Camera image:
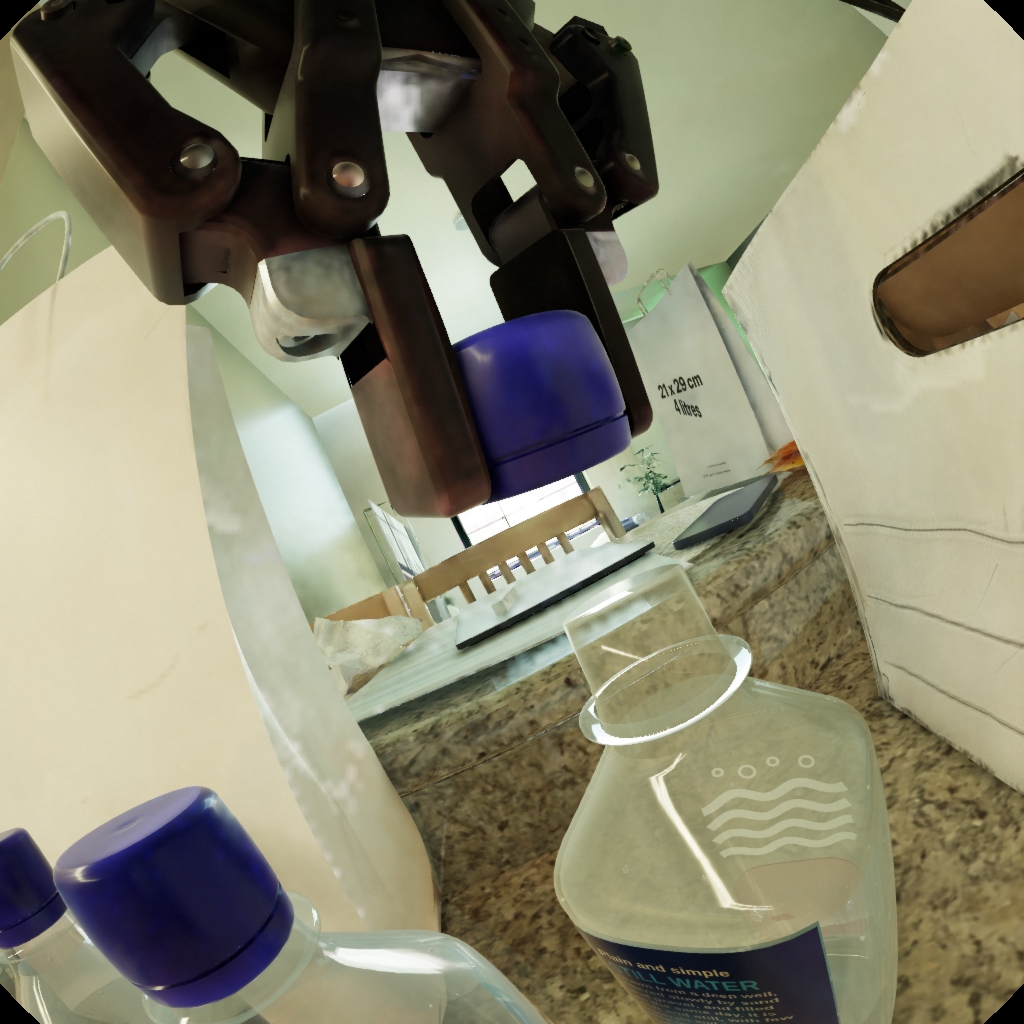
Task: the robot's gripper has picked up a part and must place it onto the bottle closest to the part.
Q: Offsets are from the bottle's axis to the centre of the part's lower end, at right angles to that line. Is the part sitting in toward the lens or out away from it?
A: in
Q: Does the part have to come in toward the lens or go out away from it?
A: out
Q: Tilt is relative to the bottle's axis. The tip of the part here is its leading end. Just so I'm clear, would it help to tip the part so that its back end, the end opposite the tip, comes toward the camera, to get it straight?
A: No
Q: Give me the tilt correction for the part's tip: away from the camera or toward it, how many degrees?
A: Toward the camera, 11°
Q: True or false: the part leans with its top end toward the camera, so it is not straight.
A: True
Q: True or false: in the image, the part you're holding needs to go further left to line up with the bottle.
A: False
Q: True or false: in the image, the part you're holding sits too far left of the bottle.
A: True
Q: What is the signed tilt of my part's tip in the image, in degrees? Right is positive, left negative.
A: -7°
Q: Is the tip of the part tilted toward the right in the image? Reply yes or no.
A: no
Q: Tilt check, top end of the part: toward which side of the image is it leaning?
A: Right
